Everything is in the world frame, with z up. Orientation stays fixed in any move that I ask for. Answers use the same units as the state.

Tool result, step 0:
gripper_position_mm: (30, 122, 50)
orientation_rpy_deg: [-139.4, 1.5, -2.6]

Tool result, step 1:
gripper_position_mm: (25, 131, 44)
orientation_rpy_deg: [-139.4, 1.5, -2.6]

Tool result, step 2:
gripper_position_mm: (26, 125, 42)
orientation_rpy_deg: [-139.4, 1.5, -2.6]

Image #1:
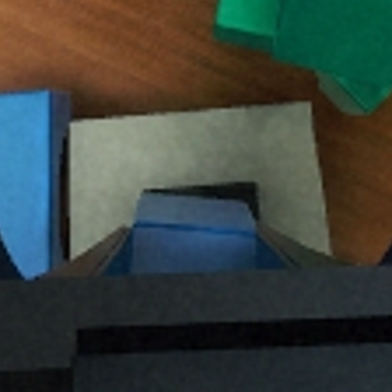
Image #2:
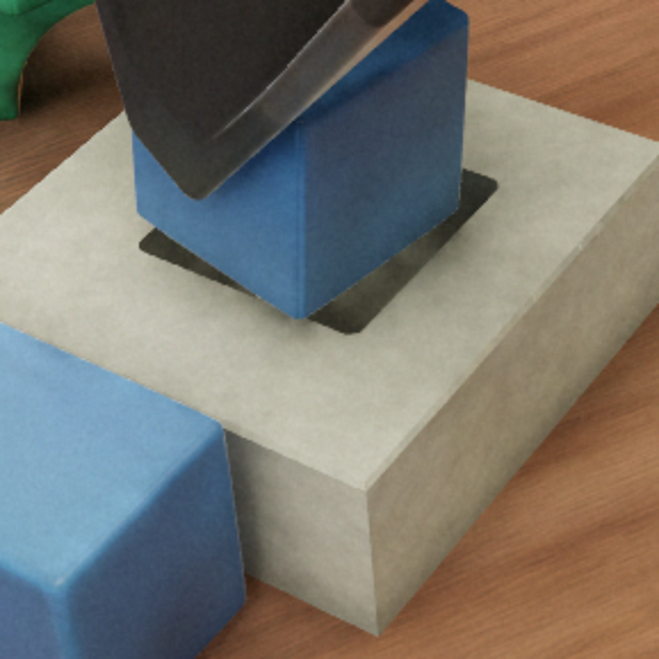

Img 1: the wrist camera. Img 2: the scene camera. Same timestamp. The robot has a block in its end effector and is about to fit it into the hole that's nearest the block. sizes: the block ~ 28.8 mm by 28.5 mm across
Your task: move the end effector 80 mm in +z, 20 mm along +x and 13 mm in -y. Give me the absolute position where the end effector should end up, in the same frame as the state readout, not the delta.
(46, 112, 122)

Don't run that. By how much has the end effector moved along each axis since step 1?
(1, -6, -2)
